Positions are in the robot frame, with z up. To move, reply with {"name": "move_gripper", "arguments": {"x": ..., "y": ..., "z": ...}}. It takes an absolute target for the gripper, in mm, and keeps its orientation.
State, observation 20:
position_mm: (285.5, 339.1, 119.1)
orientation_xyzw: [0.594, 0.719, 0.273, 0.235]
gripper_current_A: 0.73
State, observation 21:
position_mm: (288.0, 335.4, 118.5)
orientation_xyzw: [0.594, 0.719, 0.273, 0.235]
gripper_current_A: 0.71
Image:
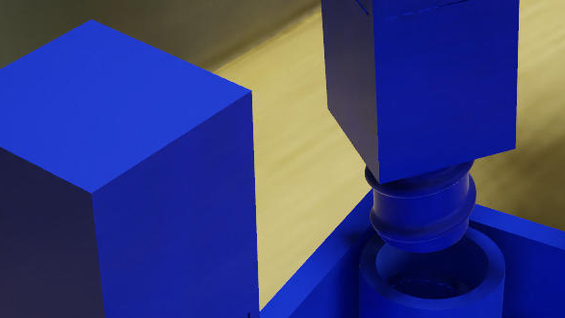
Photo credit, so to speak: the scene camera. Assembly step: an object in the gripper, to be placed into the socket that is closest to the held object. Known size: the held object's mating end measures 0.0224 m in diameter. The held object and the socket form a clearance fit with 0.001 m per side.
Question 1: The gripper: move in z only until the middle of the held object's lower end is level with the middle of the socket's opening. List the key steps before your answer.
Now at (288.0, 335.4, 118.5)
Move by (0.0, 0.0, -8.3)
x: 288.0 + 0.0 = 288.0
y: 335.4 + 0.0 = 335.4
z: 118.5 - 8.3 = 110.2
Answer: {"name": "move_gripper", "arguments": {"x": 288.0, "y": 335.4, "z": 110.2}}
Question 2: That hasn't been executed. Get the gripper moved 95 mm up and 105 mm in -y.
{"name": "move_gripper", "arguments": {"x": 288.0, "y": 230.4, "z": 213.5}}
